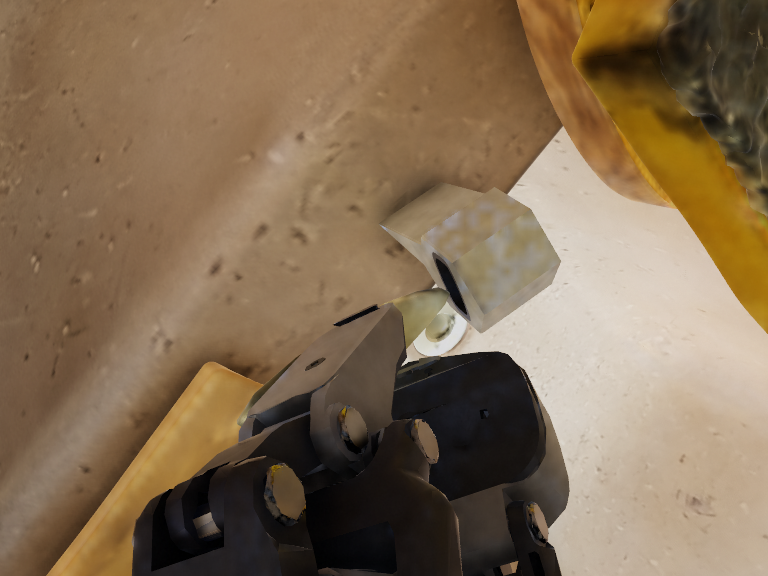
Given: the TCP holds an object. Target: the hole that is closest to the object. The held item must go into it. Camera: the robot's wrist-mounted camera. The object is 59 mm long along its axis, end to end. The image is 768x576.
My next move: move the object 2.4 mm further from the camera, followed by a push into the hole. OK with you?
Yes. It's already straight, so go ahead.
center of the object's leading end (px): (448, 290)
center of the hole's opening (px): (451, 286)
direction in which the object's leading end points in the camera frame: [0.82, -0.55, 0.15]
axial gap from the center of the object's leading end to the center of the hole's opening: 1.8 mm
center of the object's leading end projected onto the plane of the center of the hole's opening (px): (453, 286)
